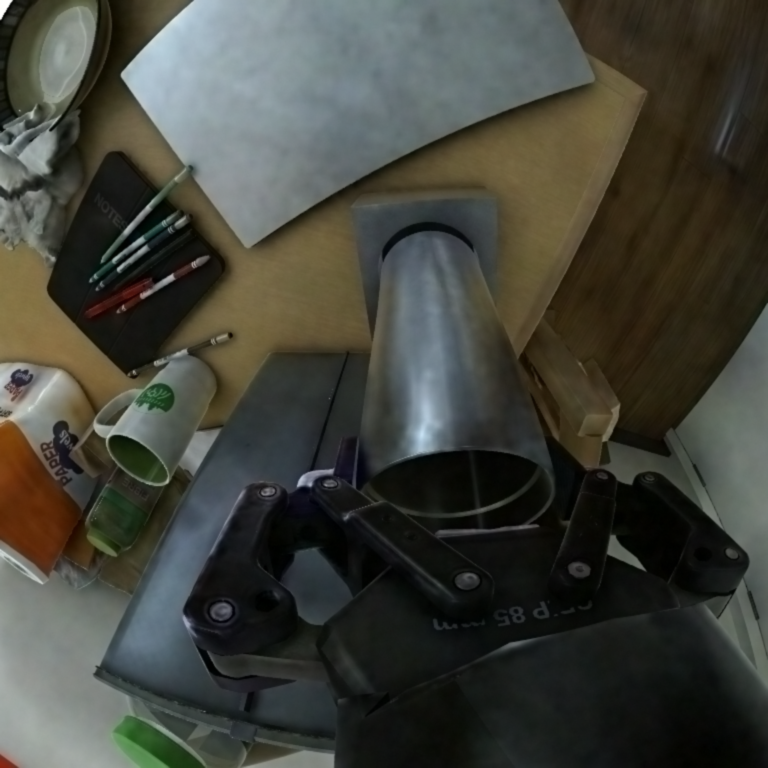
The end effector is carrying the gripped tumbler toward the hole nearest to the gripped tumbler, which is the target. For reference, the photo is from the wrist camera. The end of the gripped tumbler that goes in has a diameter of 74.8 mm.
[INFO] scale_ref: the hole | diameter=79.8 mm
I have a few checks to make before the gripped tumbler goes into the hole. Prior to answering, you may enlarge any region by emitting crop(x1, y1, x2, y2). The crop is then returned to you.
crop(250, 130, 650, 530)
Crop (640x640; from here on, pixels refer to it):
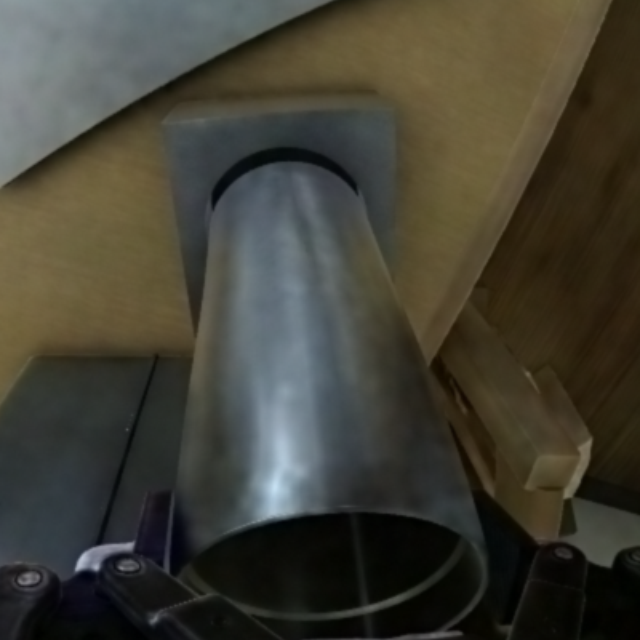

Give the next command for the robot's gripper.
Swing the gripped tumbler's rear end 6° towards the camera, pivoting on its leading end. Then slide it straight in.
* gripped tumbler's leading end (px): (288, 232)
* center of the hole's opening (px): (286, 225)
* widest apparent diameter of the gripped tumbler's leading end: 155 px
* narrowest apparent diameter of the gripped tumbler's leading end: 136 px
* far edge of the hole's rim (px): (291, 297)
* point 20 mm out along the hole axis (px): (287, 241)
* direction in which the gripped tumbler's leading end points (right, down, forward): [0.04, -0.69, 0.72]
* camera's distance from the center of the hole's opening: 30.1 cm
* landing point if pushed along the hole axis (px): (288, 225)
